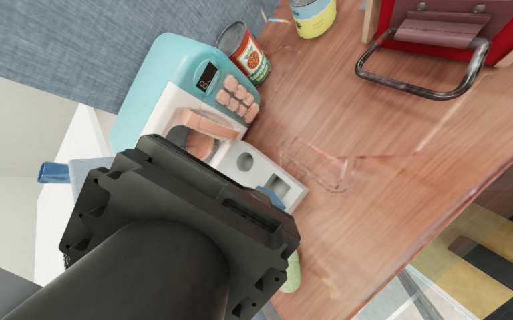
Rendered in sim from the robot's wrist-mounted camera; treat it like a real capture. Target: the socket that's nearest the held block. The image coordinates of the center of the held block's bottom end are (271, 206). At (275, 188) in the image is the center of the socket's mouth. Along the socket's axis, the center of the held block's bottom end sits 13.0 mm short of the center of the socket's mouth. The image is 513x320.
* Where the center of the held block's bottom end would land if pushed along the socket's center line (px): (275, 205)
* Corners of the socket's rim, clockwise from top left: (273, 172), (291, 187), (277, 205), (260, 190)
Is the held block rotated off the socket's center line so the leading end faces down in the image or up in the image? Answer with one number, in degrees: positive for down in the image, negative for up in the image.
11
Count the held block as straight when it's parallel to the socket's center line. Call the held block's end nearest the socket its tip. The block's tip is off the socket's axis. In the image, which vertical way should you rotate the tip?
Up
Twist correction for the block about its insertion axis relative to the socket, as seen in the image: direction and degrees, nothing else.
counterclockwise 5°
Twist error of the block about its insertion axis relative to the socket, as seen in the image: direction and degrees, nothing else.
clockwise 5°
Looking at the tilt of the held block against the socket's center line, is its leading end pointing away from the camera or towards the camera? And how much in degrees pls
Towards, 8 degrees
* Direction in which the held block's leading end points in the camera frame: [0.62, 0.31, 0.72]
